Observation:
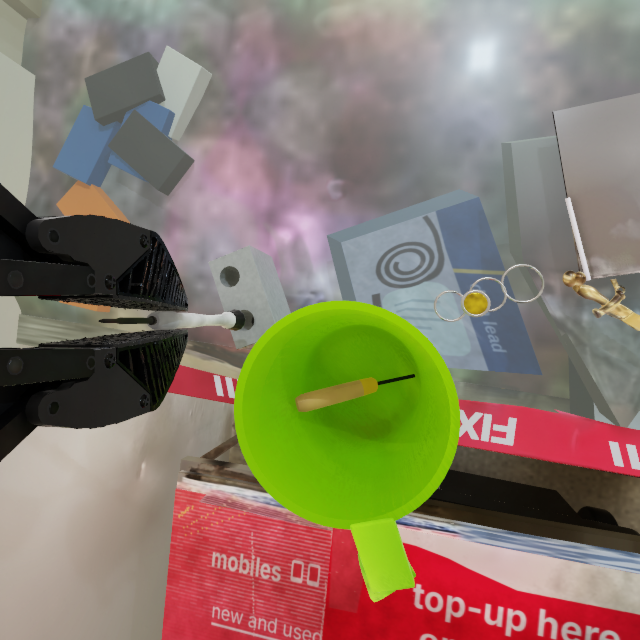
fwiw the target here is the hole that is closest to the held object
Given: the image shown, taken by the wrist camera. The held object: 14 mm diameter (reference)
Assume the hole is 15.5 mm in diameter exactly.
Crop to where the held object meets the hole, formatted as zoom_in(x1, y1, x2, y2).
zoom_in(170, 260, 270, 360)
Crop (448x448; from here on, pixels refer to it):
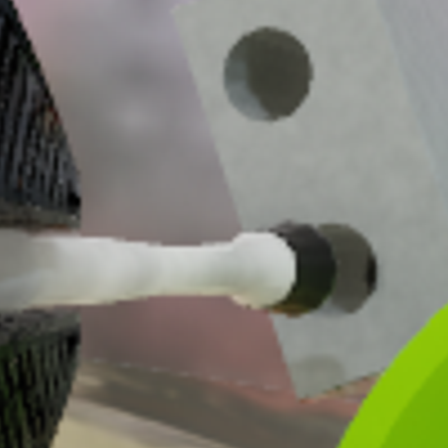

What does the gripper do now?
Move the held object 4 mm farther from the camera. Then guide it straight in.
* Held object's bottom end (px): [294, 269]
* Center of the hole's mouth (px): [331, 270]
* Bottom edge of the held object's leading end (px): [293, 317]
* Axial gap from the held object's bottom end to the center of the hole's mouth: 26 mm
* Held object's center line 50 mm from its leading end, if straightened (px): [131, 263]
